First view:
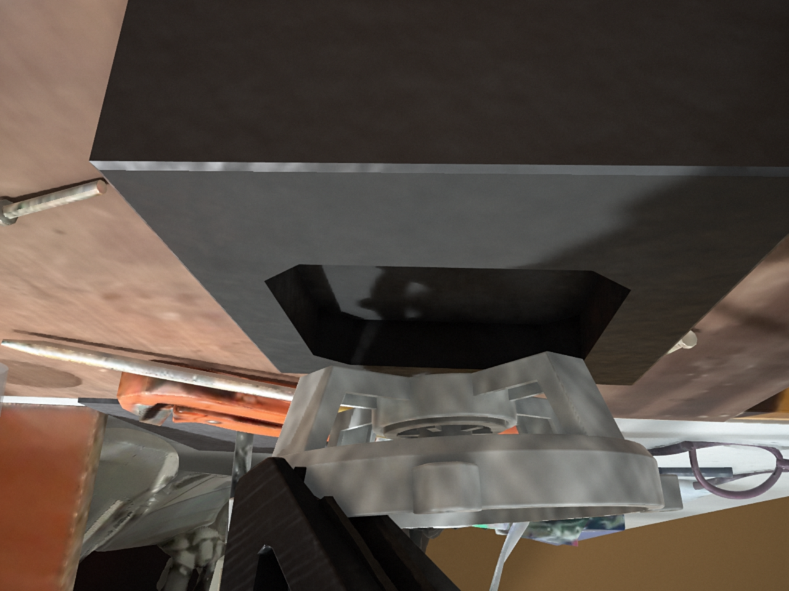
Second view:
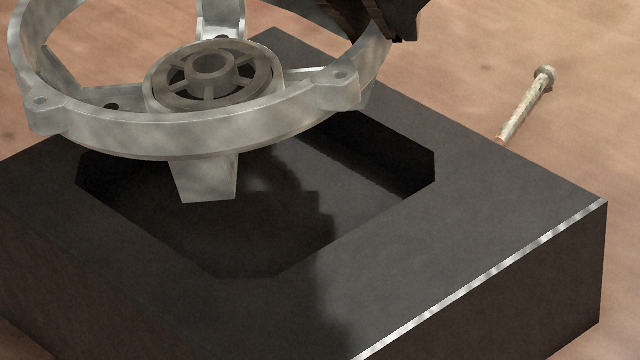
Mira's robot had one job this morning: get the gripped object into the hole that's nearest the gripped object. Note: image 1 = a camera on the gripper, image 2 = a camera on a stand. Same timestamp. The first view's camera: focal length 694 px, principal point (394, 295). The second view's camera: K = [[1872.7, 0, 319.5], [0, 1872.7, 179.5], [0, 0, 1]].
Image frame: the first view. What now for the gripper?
Tilt the gripped object's tail end 6° left, pivoting on its leading end. Shift the gripped object 13.2 mm closer to the camera. Then guide it straight in.
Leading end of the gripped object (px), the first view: (441, 389)
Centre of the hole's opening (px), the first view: (444, 328)
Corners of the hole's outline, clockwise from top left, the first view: (252, 263), (643, 271), (575, 372), (319, 363)
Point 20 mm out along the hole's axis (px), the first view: (441, 418)
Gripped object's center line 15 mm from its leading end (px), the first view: (446, 455)
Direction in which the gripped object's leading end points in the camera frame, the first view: [-0.04, -0.94, 0.34]
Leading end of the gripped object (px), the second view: (217, 107)
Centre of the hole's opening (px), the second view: (255, 167)
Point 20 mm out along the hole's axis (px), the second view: (251, 96)
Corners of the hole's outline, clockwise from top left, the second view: (52, 169), (266, 60), (460, 166), (242, 295)
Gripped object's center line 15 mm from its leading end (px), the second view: (207, 55)
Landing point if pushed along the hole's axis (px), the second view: (219, 145)
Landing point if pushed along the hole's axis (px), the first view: (443, 345)
